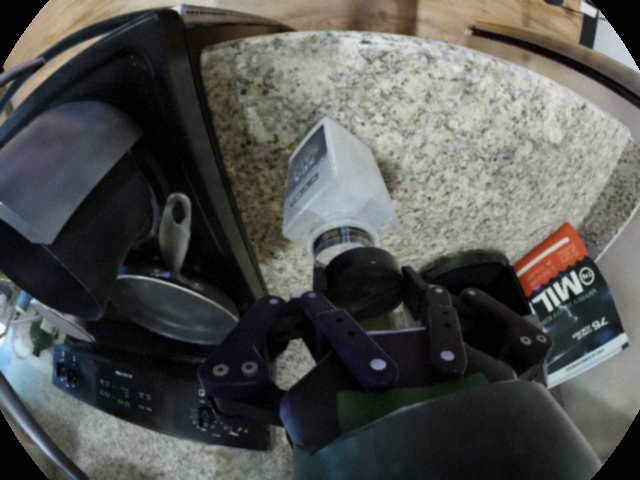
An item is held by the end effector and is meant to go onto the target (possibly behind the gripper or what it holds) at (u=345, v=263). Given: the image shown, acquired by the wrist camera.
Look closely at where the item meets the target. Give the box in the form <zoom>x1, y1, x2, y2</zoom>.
<zoom>270, 170, 430, 330</zoom>
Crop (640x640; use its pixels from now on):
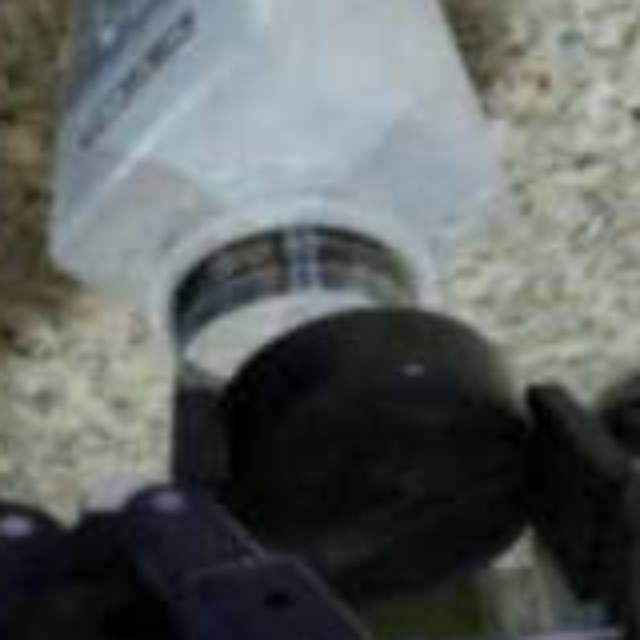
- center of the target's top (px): (302, 374)
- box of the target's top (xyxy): [166, 284, 435, 447]
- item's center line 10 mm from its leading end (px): (375, 470)
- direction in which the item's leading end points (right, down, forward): [-0.01, -0.58, 0.82]
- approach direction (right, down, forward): [-0.04, -0.75, 0.66]
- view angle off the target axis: 54 deg
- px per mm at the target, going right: 5.5
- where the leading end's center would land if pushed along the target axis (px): (358, 372)
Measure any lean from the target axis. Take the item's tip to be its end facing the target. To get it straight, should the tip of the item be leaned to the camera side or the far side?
Lean it 13° to the camera side.
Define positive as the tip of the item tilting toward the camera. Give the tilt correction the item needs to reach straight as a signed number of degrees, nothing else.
13
